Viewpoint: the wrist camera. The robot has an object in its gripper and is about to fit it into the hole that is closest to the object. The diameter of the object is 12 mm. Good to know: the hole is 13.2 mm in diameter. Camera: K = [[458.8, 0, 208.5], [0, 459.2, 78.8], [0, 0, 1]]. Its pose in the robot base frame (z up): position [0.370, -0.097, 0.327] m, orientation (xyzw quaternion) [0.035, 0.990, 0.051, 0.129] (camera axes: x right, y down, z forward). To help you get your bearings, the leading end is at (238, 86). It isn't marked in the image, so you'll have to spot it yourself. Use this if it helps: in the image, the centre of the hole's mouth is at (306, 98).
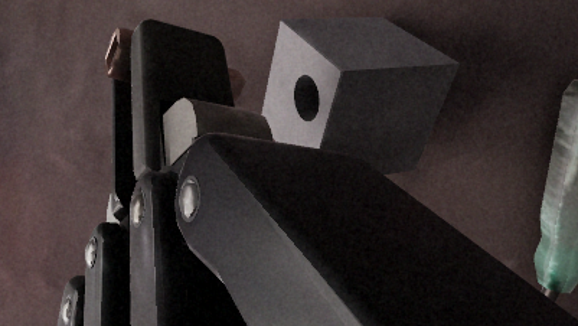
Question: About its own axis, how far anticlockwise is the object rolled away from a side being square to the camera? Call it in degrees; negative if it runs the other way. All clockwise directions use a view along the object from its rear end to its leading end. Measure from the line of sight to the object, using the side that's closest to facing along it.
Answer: -22
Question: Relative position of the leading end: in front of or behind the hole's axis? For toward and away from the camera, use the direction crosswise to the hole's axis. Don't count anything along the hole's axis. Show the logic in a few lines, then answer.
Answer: Leading end at (238, 86), hole at (306, 98)
Gap along the axis ≈ 21.4 mm
Pushed straight in, it lands at (309, 81)
Its miss has a component of 5.0 px toward the viewer
Scale that way ≈ 1.94 px/mm
Offset = 5.0 / 1.94 = 2.6 mm
=> In front
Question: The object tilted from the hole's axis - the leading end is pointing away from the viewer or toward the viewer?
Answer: Away
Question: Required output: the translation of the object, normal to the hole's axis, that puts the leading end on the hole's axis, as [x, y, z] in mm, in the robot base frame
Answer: [1.3, 5.0, -1.5]
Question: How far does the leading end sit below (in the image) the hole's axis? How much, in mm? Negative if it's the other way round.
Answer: -4.7
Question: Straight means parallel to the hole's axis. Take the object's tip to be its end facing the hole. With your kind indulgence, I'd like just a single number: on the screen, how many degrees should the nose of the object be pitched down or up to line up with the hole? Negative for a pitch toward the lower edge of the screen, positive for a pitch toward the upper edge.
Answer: +17°
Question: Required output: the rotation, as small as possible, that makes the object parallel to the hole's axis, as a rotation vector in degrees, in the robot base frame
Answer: [-10, 4, 15]
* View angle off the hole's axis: 58 deg
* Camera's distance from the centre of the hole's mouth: 13.2 cm
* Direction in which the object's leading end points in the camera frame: [0.88, 0.24, 0.41]
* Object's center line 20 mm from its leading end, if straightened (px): (163, 91)
